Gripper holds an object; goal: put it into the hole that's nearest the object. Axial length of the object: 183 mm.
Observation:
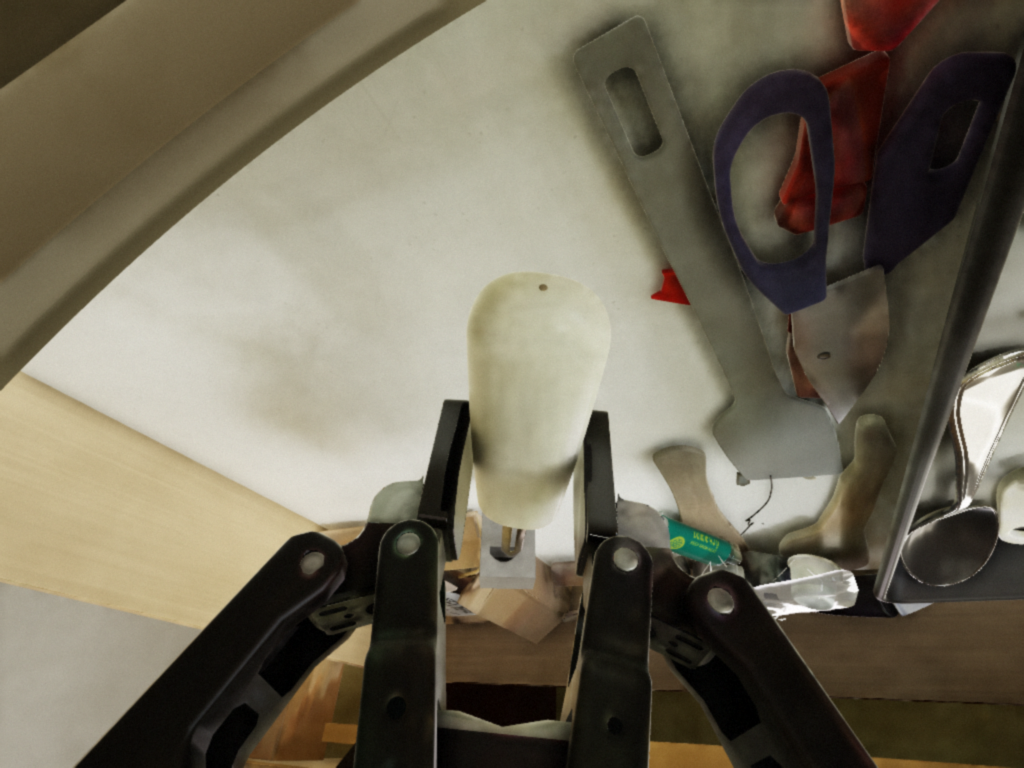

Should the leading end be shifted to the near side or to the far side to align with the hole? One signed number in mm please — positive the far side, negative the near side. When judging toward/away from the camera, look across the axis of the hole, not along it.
3.2
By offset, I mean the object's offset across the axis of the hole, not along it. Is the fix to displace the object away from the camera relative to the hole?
Yes
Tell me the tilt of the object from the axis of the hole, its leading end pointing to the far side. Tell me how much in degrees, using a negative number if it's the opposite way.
1
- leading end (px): (511, 555)
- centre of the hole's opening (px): (503, 554)
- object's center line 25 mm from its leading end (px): (513, 540)
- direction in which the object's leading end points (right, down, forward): [-0.04, 0.55, 0.84]
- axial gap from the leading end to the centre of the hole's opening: 9.3 mm
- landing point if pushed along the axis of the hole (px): (510, 561)
